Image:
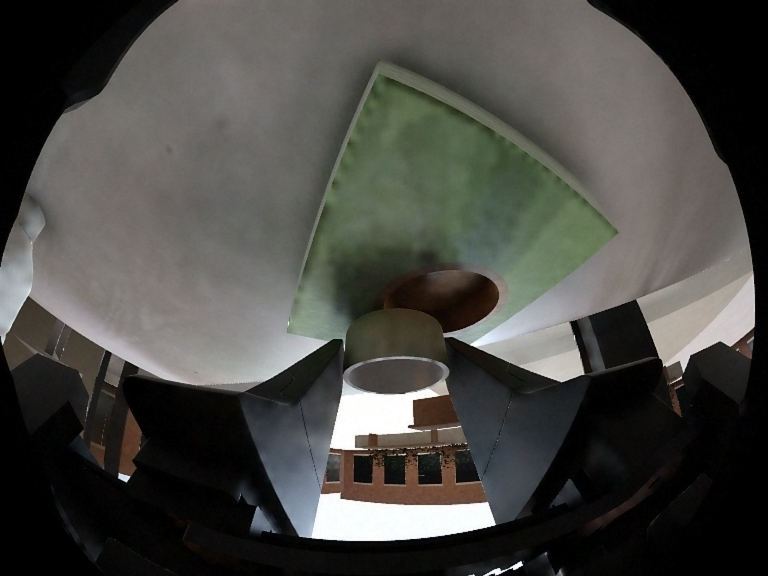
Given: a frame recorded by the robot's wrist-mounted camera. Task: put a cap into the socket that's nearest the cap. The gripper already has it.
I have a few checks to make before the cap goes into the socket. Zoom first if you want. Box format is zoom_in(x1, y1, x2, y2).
zoom_in(220, 140, 540, 460)
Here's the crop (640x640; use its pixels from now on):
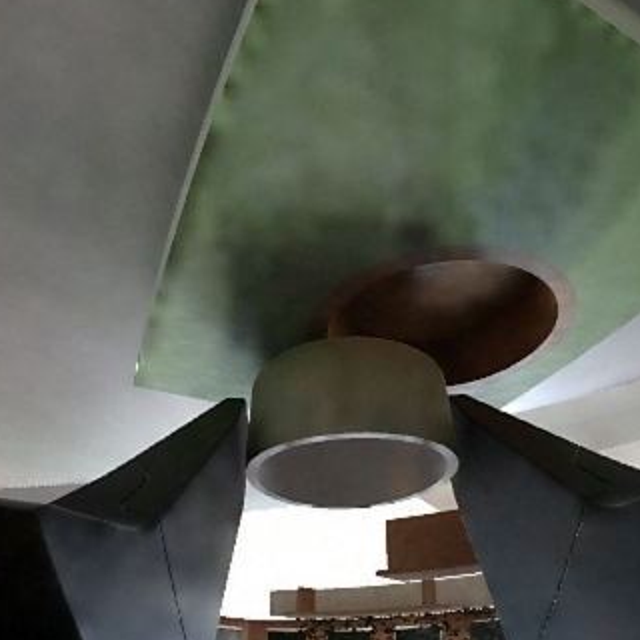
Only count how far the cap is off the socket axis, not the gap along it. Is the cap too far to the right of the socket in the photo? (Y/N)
N
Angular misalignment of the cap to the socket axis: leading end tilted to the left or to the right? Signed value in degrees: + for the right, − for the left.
-1
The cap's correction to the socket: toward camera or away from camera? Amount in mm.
Toward camera, 14 mm.
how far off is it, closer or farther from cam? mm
farther, 14 mm
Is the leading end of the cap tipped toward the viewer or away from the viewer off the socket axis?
away
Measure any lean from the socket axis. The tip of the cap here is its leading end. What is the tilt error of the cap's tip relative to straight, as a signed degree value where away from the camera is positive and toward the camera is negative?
+3°
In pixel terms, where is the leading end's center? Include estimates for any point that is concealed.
[349, 386]
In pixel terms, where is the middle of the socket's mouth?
[444, 336]
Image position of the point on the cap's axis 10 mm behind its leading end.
[350, 431]
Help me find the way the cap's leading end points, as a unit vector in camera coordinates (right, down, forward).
[-0.01, -0.78, 0.63]
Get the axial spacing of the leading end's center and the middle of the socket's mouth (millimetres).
1 mm
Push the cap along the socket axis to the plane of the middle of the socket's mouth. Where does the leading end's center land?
[348, 381]
